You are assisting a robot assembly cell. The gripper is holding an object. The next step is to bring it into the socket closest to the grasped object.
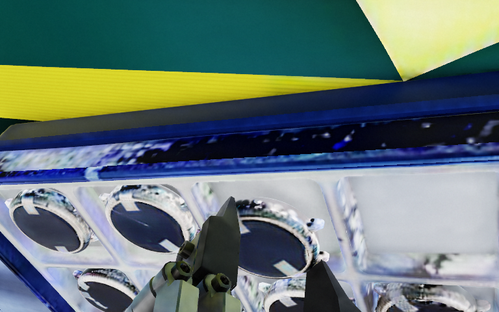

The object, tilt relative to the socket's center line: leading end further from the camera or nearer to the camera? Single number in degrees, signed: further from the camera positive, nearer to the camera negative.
1
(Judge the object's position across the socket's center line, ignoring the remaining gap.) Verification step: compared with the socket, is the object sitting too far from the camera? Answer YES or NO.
NO
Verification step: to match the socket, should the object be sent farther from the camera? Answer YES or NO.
YES
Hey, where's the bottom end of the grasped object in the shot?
[269, 228]
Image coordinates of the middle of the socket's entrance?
[270, 229]
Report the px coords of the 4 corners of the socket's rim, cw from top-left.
[186, 182], [318, 178], [348, 274], [233, 268]
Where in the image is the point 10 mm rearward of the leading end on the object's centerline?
[264, 246]
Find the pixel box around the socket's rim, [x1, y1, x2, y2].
[186, 178, 348, 274]
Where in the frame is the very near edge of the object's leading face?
[278, 197]
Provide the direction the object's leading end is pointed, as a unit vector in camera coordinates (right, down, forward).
[0.25, -0.67, 0.70]
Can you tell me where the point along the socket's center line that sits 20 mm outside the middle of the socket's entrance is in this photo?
[258, 268]
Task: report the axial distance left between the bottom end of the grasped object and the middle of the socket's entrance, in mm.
0.8
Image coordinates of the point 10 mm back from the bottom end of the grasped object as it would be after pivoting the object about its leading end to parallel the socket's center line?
[263, 246]
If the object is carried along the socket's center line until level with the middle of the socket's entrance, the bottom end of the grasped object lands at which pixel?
[269, 226]
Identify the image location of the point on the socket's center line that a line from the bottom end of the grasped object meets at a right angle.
[269, 231]
